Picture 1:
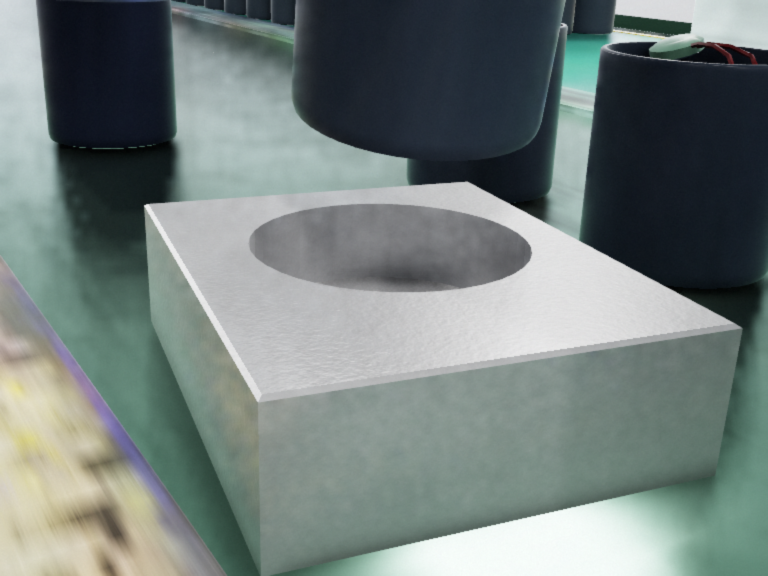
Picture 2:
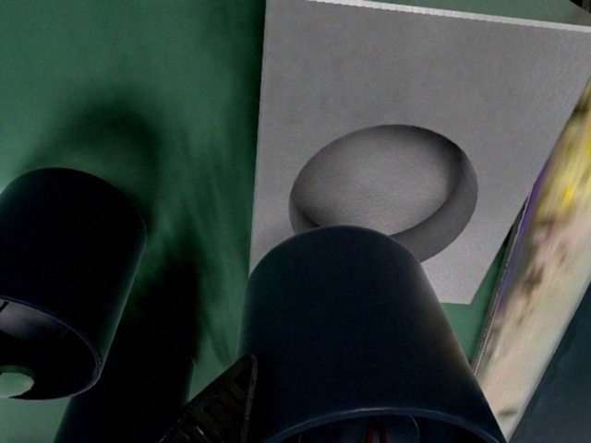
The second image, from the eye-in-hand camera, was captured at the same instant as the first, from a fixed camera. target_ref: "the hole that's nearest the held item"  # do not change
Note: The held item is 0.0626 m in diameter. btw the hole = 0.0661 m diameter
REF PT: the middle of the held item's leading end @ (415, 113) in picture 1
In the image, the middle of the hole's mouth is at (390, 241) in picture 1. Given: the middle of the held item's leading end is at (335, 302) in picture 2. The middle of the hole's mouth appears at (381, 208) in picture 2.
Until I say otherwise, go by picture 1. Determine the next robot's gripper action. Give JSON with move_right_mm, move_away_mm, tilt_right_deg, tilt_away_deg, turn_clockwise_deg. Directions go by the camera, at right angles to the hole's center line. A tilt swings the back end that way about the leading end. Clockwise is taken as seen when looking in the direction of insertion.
{"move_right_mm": -4.7, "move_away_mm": -26.3, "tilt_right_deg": -4, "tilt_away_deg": 10, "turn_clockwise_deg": 0}
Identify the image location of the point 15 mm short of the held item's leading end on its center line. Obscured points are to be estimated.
(422, 55)
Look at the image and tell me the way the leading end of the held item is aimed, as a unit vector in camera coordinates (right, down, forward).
[-0.10, 0.85, 0.52]
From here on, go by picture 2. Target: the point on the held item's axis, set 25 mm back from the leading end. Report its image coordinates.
(344, 356)
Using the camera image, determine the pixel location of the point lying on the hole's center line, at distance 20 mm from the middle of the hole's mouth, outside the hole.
(391, 246)
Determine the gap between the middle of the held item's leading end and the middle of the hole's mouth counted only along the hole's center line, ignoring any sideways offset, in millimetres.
26
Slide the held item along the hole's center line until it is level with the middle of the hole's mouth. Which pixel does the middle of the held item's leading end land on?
(330, 250)
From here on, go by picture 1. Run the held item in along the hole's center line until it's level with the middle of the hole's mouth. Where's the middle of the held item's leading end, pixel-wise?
(410, 211)
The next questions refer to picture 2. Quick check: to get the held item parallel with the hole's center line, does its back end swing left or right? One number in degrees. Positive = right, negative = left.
-4
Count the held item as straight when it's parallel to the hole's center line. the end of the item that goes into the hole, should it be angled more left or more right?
right
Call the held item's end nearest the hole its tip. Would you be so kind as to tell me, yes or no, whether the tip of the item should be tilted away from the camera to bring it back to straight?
No
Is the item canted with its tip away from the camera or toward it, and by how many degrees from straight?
Tip away from the camera, 11°
